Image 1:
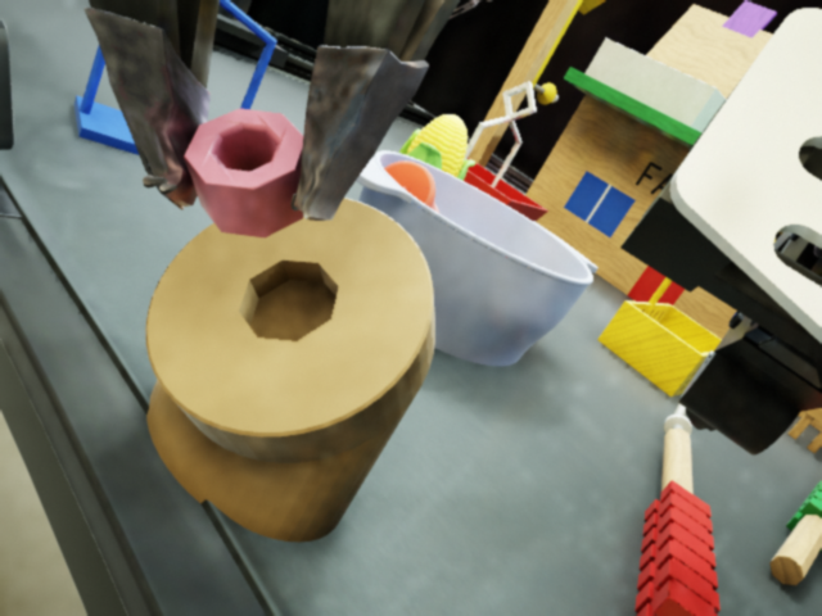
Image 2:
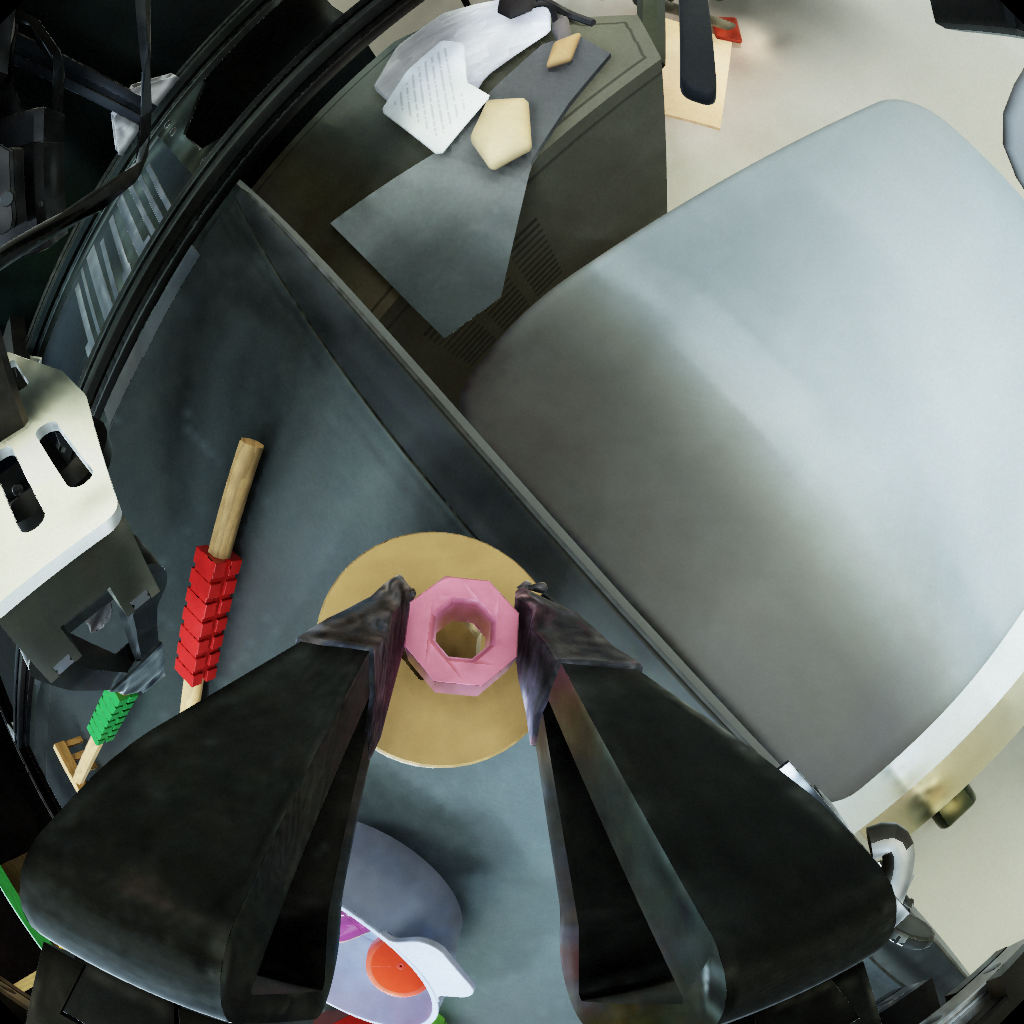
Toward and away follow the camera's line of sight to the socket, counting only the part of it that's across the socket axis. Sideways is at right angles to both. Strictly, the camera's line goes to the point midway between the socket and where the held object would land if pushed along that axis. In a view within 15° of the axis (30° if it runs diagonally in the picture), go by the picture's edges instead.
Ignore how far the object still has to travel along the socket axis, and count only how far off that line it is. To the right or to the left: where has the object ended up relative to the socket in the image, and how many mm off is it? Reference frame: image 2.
To the right, 2 mm

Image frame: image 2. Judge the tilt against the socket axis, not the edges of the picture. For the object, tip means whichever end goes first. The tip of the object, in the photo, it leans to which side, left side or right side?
right

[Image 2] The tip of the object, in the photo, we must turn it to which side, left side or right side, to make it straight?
left

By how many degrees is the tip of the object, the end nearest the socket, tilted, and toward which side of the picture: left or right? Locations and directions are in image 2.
5.3° to the right

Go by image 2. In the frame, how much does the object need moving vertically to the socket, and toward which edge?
7 mm, toward the top edge

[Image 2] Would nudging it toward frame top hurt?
No
